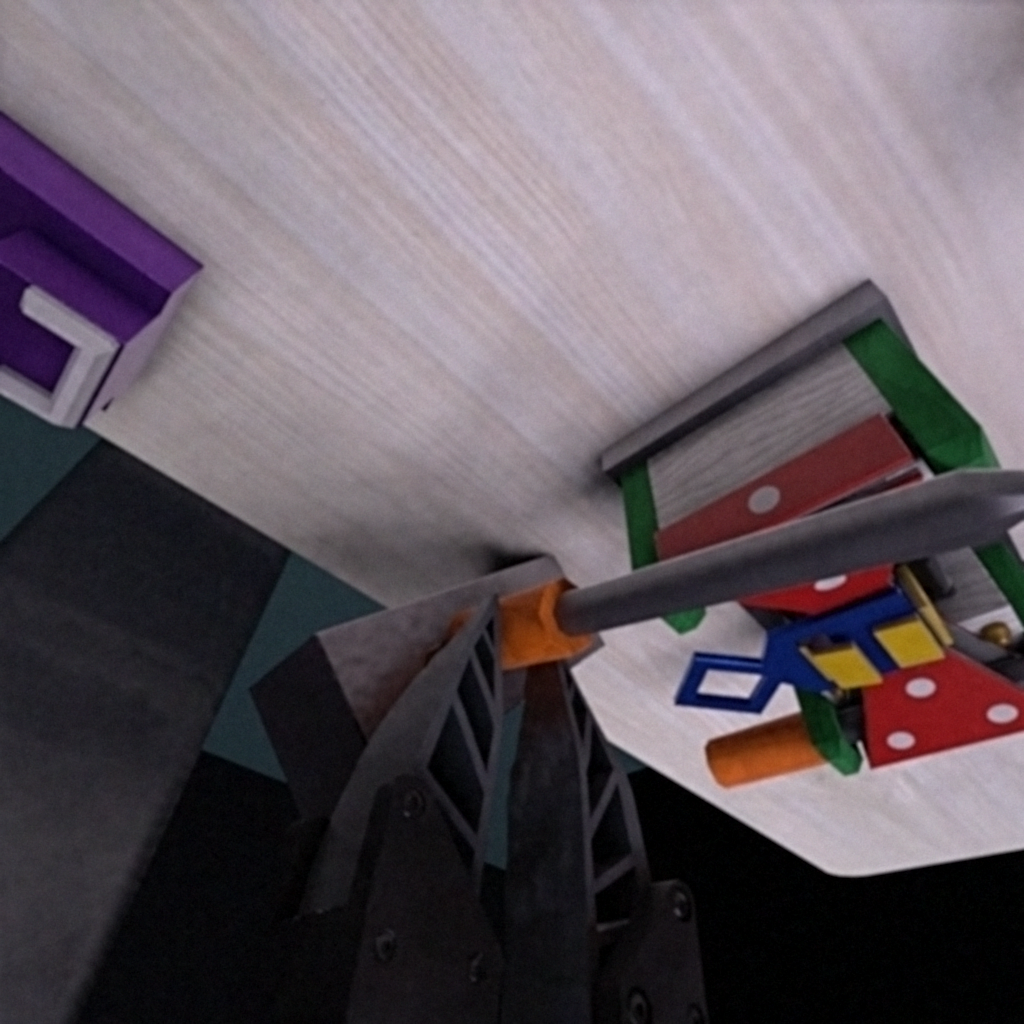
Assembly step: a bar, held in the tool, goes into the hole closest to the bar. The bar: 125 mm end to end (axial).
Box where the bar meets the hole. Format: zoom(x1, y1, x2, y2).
zoom(360, 470, 640, 750)
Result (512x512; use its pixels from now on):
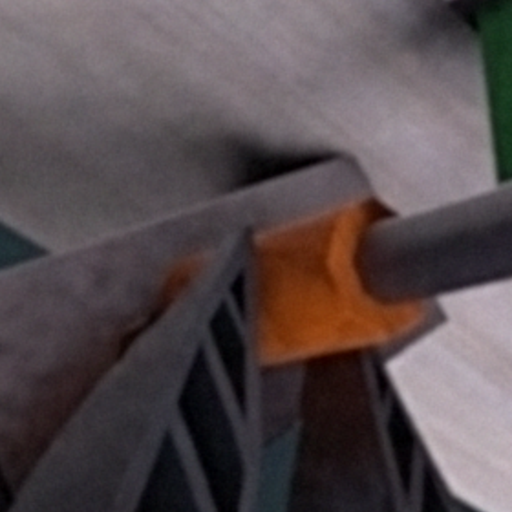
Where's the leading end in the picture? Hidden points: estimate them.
[204, 313]
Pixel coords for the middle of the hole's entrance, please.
[168, 376]
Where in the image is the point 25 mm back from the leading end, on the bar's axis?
[311, 284]
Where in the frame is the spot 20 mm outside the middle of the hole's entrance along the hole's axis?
[258, 322]
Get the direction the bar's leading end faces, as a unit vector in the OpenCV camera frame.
[-0.63, 0.31, 0.71]
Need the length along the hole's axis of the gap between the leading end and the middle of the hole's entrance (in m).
0.0039 m
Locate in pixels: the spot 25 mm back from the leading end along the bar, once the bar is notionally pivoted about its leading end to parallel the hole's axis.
[317, 242]
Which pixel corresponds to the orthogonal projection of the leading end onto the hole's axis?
[184, 366]
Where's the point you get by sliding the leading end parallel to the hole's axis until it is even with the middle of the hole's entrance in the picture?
[188, 324]
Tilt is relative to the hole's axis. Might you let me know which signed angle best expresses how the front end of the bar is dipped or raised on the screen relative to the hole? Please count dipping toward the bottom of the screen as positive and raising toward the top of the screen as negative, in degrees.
-10°
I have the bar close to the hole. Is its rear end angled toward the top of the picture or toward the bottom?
Bottom
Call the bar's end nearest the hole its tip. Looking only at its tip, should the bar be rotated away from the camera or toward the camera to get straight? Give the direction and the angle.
Toward the camera, 12°
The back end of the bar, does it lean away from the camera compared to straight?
No
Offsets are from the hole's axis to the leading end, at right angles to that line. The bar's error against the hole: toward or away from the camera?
Away
